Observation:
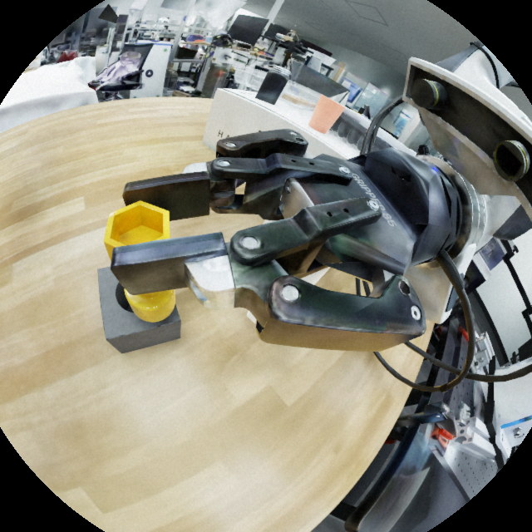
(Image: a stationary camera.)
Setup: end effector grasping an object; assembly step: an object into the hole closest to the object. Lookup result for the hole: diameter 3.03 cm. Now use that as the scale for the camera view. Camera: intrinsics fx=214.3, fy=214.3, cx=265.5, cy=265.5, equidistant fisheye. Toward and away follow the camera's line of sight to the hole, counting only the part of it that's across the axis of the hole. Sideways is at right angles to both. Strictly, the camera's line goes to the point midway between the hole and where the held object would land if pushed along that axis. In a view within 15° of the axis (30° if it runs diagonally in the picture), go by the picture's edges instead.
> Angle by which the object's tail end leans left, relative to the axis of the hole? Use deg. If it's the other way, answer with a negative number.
2

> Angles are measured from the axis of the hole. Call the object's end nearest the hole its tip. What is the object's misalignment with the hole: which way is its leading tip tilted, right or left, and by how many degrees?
Right, 2 degrees

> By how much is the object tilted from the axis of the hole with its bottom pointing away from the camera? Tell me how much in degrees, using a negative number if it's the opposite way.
0

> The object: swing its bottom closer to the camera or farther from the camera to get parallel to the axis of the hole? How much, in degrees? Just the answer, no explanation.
0°

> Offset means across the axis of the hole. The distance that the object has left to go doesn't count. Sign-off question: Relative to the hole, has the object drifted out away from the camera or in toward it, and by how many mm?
In toward the camera, 11.3 mm

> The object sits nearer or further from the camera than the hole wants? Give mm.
Nearer, 11.3 mm.

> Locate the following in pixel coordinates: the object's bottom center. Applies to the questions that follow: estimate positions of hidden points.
(152,300)

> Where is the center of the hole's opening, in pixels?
(136,291)

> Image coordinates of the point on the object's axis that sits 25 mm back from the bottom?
(147,280)

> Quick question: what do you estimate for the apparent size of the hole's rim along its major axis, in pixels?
44

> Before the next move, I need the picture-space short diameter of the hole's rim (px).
40

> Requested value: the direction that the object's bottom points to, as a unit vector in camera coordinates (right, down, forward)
[-0.34, 0.55, 0.76]

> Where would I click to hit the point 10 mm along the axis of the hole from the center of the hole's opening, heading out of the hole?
(134,283)

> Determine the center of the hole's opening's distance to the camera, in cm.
14.8 cm

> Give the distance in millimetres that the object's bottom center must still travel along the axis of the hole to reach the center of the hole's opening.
3.8 mm

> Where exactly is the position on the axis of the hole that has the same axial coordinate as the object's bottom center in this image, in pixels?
(136,288)

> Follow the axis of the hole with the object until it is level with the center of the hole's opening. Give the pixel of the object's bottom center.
(153,303)

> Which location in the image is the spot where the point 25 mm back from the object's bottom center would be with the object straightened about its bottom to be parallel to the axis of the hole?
(149,280)

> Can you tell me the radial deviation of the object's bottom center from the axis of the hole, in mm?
14.4
